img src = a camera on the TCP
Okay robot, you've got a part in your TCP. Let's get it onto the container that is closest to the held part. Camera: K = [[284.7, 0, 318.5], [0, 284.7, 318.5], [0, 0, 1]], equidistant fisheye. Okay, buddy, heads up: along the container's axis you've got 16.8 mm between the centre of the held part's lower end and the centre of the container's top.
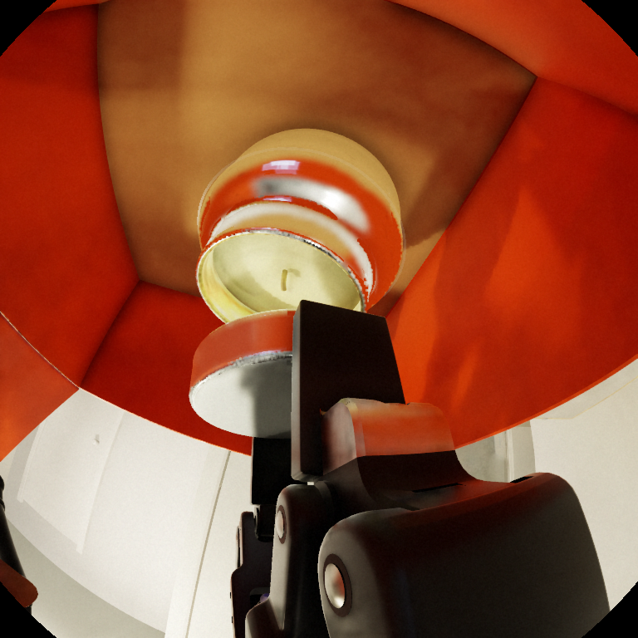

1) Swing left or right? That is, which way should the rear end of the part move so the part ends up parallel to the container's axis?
Left
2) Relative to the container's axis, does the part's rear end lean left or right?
Right
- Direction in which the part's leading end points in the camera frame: [-0.11, -0.76, 0.64]
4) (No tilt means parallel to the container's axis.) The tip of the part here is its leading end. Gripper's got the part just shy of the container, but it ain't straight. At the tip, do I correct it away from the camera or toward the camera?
Toward
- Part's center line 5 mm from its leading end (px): [291, 386]
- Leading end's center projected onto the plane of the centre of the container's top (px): [301, 331]
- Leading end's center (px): [290, 372]
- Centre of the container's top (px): [276, 303]
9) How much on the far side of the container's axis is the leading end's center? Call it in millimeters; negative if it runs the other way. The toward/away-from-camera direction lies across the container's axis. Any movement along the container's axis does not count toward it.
11.7
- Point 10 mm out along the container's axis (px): [268, 328]
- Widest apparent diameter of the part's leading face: 193 px
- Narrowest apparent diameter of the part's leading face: 101 px
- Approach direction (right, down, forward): [0.17, -0.79, 0.59]
